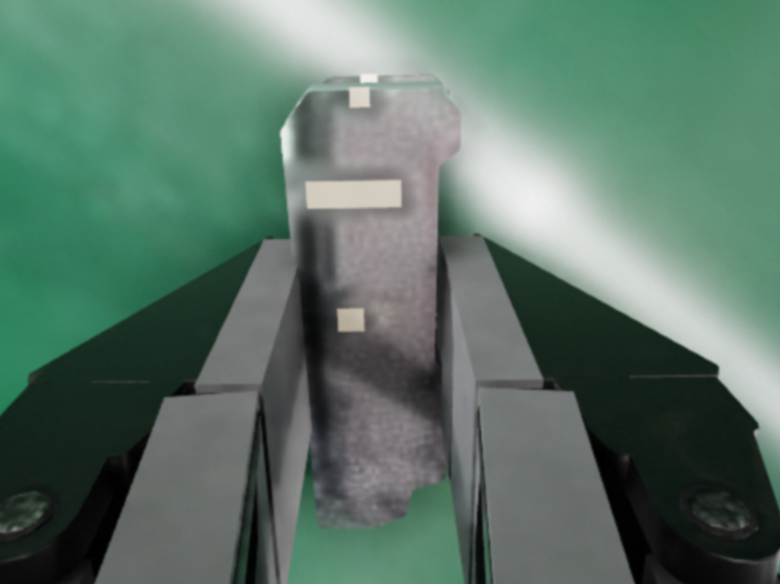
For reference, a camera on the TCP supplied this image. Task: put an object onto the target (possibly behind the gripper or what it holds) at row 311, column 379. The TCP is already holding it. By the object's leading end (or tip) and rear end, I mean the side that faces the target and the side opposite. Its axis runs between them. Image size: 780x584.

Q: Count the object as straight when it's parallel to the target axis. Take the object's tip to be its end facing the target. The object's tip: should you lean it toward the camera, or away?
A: away
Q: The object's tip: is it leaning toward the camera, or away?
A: toward
